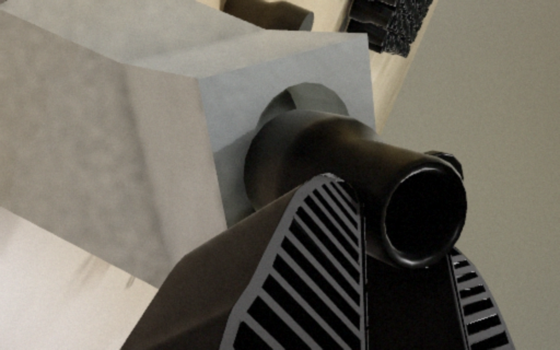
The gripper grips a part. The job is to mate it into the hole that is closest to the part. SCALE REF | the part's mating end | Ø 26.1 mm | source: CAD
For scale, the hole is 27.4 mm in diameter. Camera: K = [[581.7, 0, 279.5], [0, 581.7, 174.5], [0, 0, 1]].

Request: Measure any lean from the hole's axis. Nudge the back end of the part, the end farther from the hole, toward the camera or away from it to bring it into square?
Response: Away from it

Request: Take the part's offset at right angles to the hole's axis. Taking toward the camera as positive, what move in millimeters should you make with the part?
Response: -1.3 mm

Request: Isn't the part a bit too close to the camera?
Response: Yes
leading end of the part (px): (299, 169)
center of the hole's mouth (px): (304, 145)
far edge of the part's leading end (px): (346, 184)
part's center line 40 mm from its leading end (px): (420, 214)
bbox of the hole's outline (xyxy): [251, 82, 352, 204]
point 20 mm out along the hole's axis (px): (365, 163)
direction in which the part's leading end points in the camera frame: [-0.45, -0.18, 0.87]
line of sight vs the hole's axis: 37.7°
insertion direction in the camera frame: [-0.55, -0.22, 0.81]
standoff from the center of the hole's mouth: 2.5 mm
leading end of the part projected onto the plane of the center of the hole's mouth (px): (292, 167)
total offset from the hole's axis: 5.6 mm
